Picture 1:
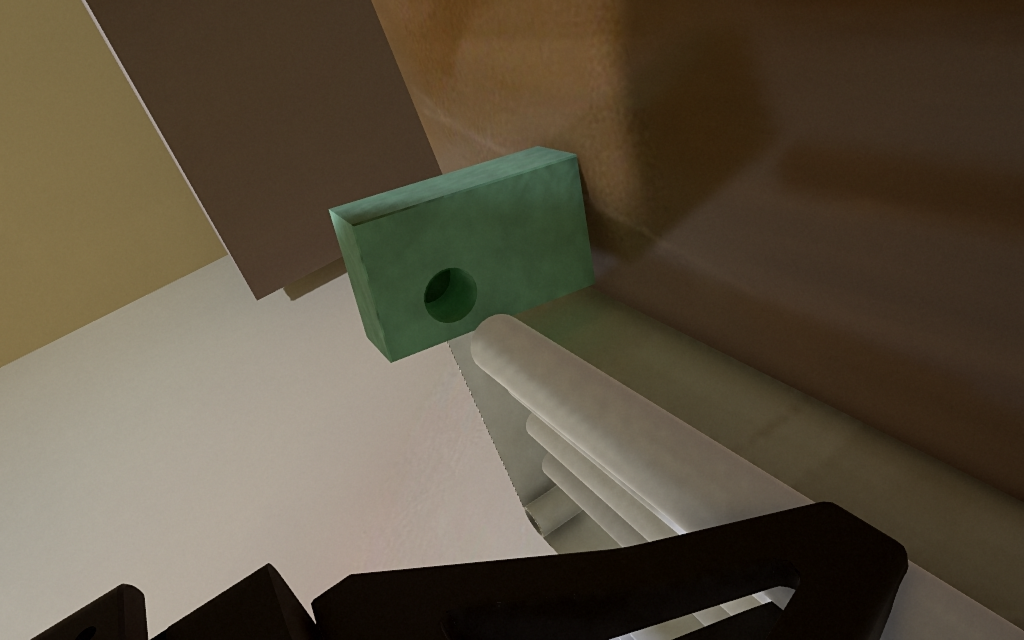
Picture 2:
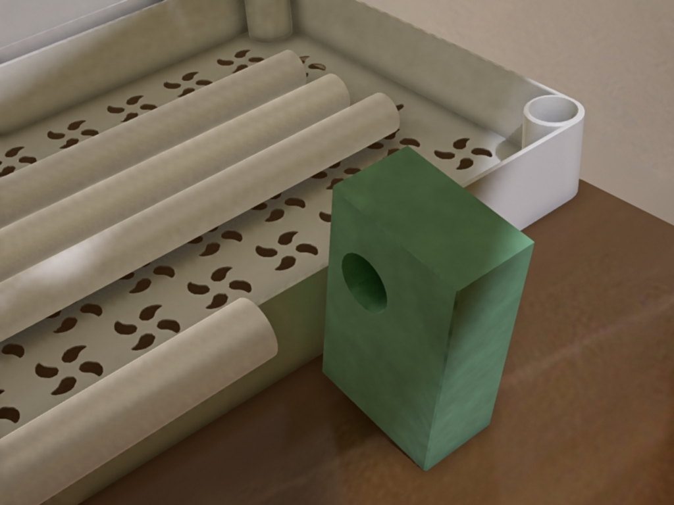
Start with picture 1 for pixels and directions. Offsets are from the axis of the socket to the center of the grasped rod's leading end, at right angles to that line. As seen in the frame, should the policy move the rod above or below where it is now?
Above

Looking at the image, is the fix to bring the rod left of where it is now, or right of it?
The fix is to bring it left.
